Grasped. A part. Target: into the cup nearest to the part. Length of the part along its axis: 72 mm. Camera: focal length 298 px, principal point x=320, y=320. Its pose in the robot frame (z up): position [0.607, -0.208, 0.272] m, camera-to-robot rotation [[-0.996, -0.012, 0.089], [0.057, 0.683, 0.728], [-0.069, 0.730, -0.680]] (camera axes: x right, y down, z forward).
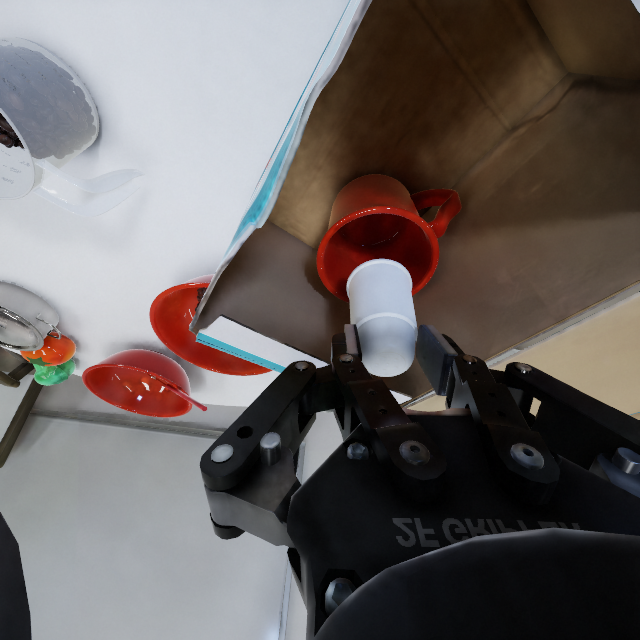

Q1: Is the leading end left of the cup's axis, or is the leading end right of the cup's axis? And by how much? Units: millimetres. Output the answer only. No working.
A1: Right, 0.3 mm

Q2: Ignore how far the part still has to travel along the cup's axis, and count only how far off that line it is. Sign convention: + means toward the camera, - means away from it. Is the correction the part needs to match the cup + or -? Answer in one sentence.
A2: The correction is +.

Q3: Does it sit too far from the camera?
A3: Yes.

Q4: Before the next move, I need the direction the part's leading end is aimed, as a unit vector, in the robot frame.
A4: [-0.01, 0.09, -1.00]

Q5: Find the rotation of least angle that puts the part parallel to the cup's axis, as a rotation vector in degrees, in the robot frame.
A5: [-5, -1, 0]

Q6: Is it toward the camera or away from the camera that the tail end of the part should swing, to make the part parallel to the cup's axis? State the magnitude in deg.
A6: Away, 5°

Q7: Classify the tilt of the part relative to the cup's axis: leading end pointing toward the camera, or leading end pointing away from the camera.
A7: Away

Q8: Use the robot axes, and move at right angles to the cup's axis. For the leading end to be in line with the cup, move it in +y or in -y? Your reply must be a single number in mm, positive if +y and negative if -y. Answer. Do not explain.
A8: -3.1

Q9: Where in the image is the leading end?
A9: x=378, y=285

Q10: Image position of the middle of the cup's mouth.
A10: x=376, y=265

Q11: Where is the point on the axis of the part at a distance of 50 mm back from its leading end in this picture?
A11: x=383, y=335

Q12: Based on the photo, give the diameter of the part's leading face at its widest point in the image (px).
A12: 65 px

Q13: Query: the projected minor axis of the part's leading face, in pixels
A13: 52 px

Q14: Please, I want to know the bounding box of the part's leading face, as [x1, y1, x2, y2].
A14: [346, 257, 411, 310]

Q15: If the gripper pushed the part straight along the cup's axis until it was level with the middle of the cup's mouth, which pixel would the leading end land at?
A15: x=376, y=268

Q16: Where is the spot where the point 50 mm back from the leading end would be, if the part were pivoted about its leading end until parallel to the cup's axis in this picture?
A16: x=383, y=340

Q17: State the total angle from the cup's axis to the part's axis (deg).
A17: 5°
